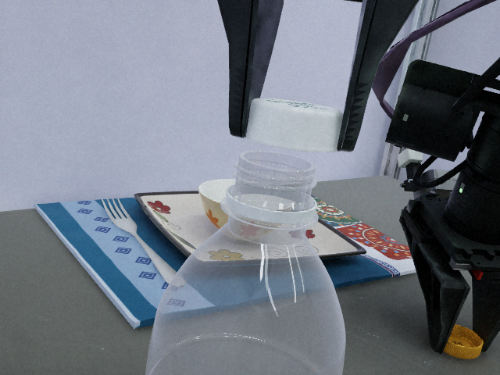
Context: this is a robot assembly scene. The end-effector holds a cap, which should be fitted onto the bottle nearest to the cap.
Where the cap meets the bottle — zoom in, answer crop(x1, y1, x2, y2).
crop(210, 50, 400, 240)
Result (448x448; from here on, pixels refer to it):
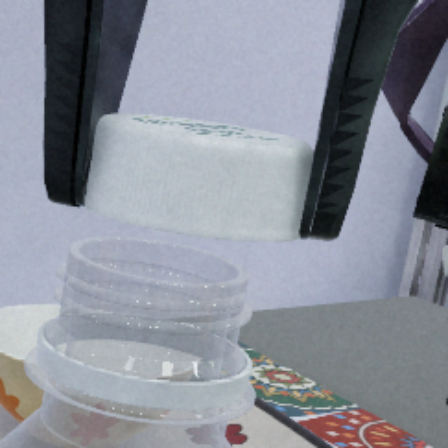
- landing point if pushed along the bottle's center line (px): [186, 256]
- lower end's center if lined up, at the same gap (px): [165, 221]
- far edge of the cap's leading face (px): [194, 204]
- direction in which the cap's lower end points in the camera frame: [-0.13, 0.96, 0.23]
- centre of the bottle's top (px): [159, 259]
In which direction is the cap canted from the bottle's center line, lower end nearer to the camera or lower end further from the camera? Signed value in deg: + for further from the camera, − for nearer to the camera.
-3
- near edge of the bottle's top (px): [154, 281]
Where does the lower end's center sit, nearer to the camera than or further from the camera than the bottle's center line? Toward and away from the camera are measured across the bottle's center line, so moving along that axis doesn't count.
further
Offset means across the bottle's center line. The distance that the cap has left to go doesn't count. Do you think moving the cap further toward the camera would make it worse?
No
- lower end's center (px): [192, 218]
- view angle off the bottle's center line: 77 deg
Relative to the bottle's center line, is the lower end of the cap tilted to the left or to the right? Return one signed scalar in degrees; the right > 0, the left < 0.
1
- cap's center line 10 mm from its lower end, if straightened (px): [204, 147]
